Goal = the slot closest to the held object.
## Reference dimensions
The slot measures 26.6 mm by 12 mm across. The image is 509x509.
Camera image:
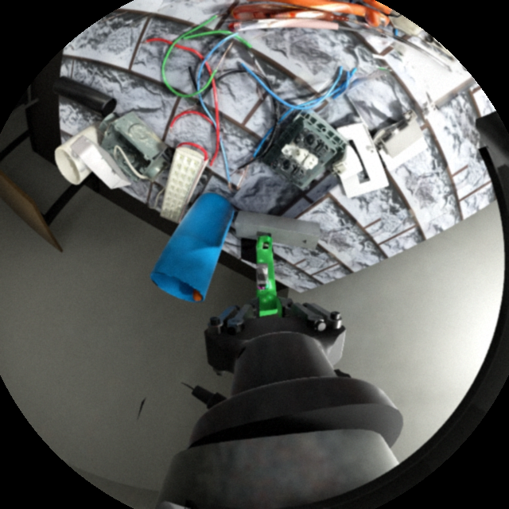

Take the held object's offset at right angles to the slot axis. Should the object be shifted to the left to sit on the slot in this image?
Yes
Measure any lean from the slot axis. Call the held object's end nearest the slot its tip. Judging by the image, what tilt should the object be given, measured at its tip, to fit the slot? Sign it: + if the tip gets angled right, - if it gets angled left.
8.2°
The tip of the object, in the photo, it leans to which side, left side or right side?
left
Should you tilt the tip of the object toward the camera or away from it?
toward
